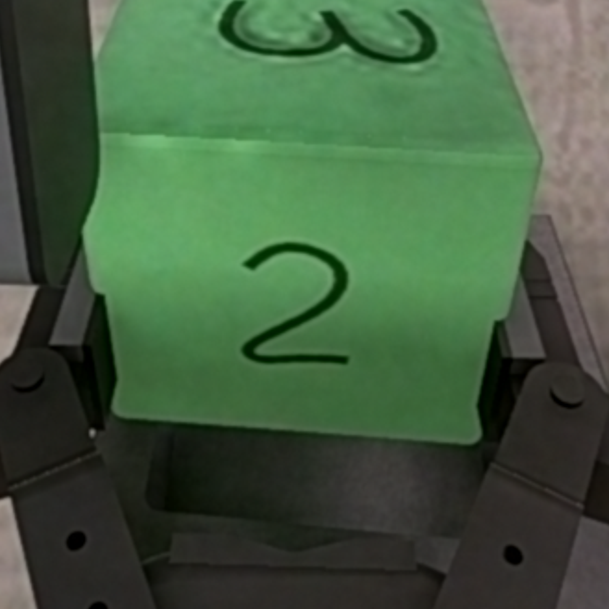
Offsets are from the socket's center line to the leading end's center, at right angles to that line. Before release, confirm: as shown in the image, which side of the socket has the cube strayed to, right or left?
Left

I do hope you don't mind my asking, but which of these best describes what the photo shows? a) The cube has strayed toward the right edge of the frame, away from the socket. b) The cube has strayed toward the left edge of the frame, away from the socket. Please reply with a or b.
b

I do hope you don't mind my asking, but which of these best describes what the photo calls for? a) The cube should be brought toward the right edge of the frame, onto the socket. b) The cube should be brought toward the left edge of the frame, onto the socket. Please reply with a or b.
a

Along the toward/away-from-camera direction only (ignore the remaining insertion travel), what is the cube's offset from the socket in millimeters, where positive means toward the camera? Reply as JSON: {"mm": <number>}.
{"mm": -6.5}

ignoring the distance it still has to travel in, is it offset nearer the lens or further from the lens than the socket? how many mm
further from the lens, 6.5 mm

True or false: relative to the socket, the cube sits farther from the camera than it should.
True
